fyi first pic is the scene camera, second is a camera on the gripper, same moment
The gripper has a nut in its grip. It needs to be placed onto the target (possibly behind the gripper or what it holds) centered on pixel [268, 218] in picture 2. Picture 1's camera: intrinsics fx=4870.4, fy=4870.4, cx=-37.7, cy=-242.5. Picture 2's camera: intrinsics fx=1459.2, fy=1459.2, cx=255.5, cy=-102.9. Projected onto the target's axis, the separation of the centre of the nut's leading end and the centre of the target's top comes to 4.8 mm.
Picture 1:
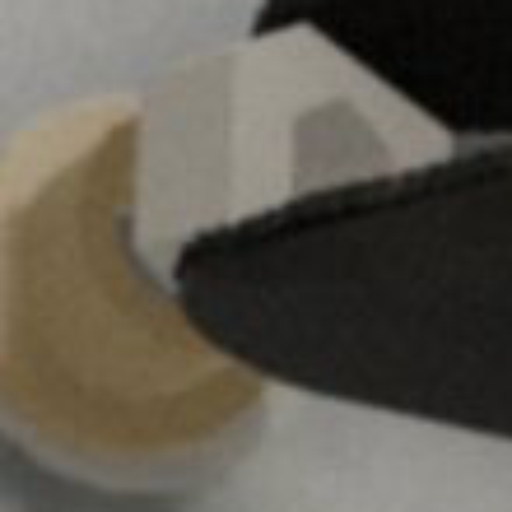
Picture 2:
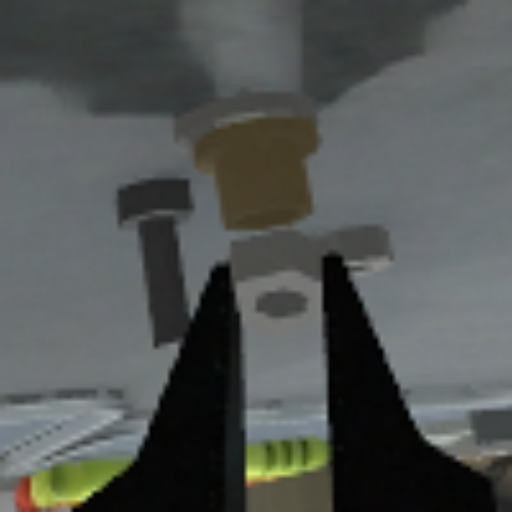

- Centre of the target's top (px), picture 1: x=200, y=226
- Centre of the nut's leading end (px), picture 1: x=246, y=200
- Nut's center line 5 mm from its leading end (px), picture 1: x=343, y=173
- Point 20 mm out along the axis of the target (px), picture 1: x=420, y=72
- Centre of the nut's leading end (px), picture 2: x=279, y=261
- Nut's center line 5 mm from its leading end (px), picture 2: x=281, y=304
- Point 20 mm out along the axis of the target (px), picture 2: x=302, y=412
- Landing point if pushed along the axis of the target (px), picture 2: x=271, y=217
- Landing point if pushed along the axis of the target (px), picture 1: x=198, y=234
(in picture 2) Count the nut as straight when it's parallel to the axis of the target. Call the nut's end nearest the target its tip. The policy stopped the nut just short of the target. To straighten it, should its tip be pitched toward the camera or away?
Its tip should be pitched toward the camera.
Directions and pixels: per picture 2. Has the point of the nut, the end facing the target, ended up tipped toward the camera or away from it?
Away from it
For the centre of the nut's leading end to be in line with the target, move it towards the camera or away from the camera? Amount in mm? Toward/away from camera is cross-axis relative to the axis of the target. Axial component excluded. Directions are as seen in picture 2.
0.0 mm
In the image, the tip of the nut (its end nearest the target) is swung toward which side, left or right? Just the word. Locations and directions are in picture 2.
right
